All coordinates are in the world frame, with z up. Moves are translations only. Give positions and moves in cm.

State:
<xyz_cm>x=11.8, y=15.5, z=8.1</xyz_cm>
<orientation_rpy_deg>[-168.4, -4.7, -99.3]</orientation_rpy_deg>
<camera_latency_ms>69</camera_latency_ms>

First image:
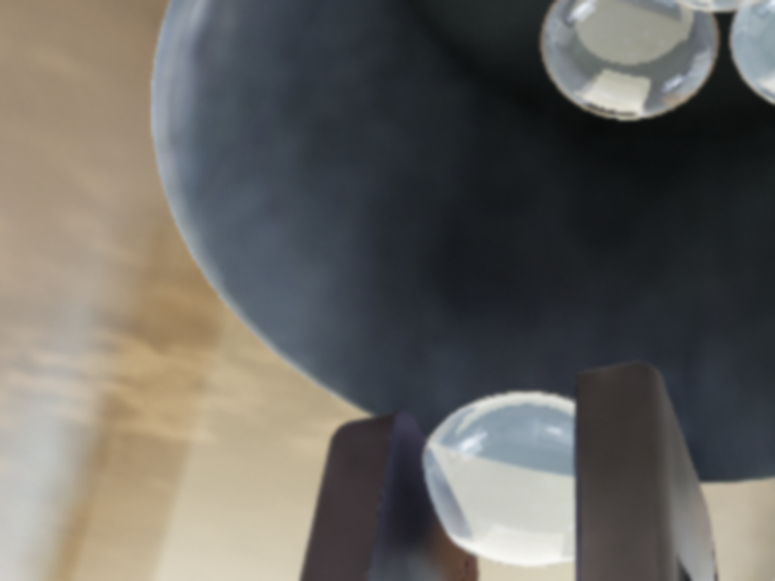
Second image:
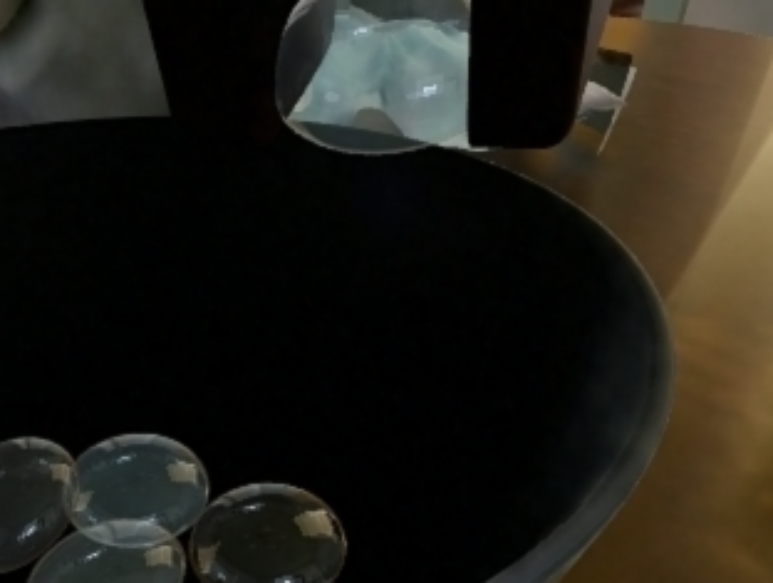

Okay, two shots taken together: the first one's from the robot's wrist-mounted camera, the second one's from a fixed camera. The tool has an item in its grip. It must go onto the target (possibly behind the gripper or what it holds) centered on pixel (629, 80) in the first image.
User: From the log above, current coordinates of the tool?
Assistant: x=11.8, y=15.5, z=8.1
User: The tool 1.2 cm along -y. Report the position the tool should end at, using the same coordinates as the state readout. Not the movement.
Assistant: x=11.8, y=14.3, z=8.1
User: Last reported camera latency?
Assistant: 69 ms
